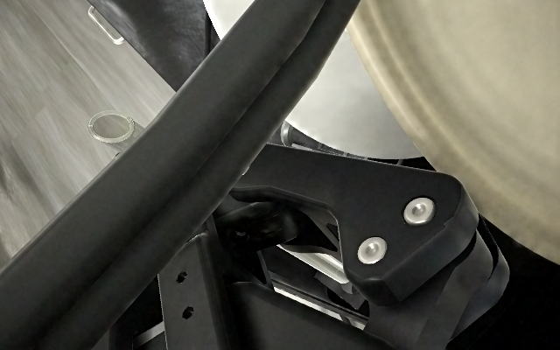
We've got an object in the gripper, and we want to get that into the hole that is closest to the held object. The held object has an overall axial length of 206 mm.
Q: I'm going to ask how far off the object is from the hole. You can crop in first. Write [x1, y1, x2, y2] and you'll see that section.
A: [300, 230, 400, 330]
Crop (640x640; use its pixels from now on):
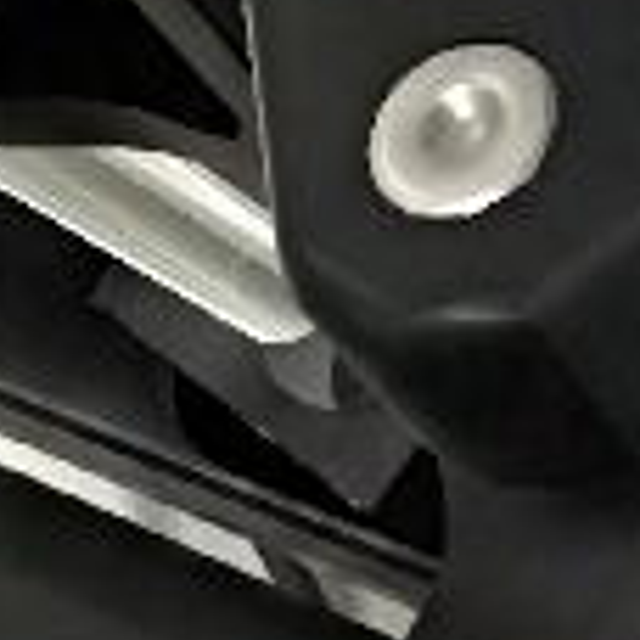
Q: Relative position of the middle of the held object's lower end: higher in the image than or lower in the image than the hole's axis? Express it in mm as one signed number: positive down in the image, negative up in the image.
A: -4.2
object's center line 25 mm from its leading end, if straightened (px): [185, 223]
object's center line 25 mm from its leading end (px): [186, 227]
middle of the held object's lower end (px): [280, 287]
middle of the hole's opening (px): [337, 329]
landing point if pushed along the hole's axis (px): [280, 287]
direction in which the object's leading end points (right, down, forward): [0.41, 0.35, 0.84]
